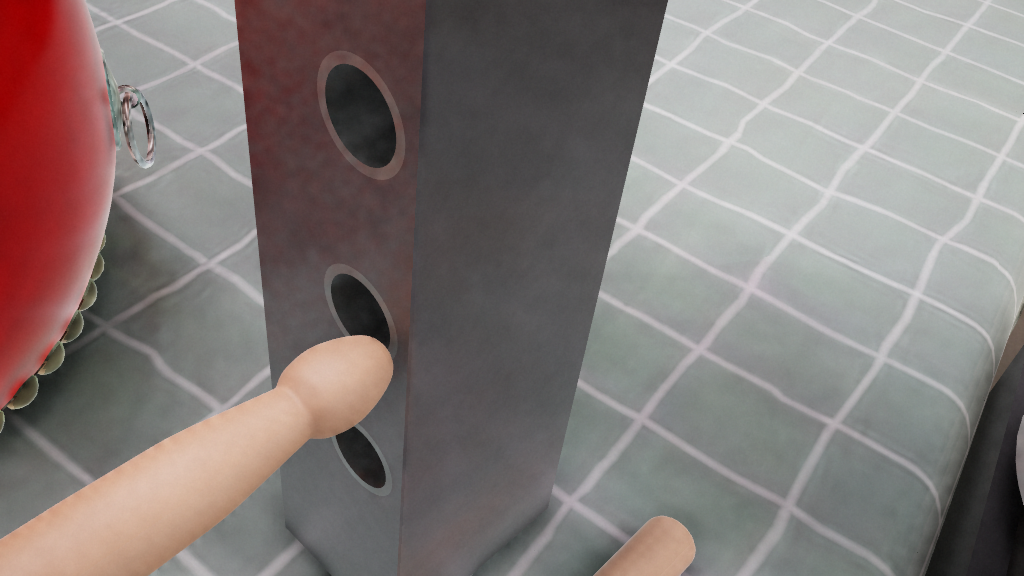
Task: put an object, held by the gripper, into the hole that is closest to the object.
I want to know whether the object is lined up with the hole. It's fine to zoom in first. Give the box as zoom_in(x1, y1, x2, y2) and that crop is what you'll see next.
zoom_in(190, 106, 660, 576)
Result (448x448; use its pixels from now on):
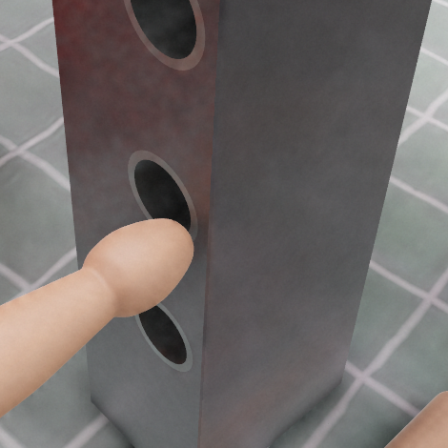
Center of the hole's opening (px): x=161, y=198
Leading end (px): x=184, y=234
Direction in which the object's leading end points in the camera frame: [0.67, -0.46, 0.58]
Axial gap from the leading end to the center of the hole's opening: 3 mm
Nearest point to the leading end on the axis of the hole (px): x=149, y=205
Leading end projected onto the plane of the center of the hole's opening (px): x=196, y=226
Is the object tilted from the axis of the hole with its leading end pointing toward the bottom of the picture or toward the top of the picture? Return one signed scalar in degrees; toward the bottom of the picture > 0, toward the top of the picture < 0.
-1
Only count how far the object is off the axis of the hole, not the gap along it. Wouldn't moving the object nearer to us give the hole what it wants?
No
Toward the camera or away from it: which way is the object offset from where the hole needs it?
Toward
